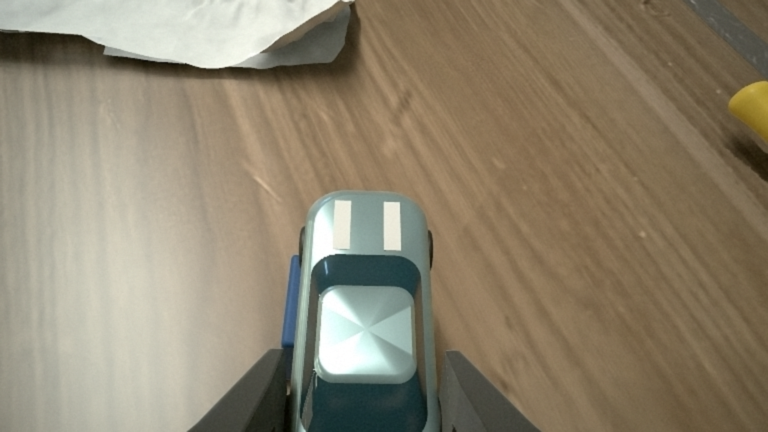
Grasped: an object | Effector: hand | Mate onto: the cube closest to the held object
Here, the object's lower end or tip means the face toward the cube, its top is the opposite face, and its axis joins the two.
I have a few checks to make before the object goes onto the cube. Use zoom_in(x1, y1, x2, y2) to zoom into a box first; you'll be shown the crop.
zoom_in(160, 102, 490, 432)
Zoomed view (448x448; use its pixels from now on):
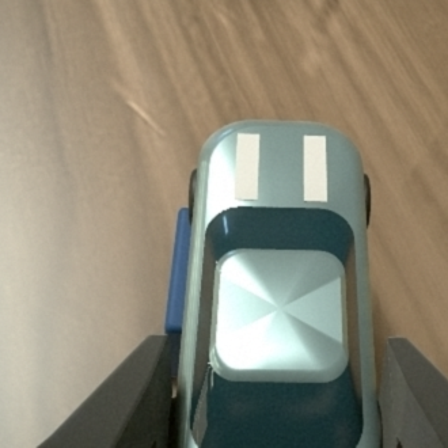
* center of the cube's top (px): (240, 269)
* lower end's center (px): (276, 320)
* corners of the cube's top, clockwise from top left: (176, 203), (309, 214), (310, 340), (162, 331)
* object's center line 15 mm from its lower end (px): (279, 282)
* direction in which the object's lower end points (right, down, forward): [-0.06, 0.58, 0.82]
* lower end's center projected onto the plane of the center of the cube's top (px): (274, 328)
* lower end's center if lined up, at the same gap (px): (242, 260)

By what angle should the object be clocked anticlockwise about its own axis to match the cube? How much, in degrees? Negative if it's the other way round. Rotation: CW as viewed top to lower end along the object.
0

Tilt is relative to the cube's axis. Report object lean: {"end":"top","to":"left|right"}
{"end":"top","to":"left"}

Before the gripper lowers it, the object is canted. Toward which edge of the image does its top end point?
Left

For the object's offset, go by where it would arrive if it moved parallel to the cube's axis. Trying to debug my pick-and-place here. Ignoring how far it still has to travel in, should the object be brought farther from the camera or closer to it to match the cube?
Farther

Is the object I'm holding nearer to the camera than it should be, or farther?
It's nearer than it should be.
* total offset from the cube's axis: 13 mm
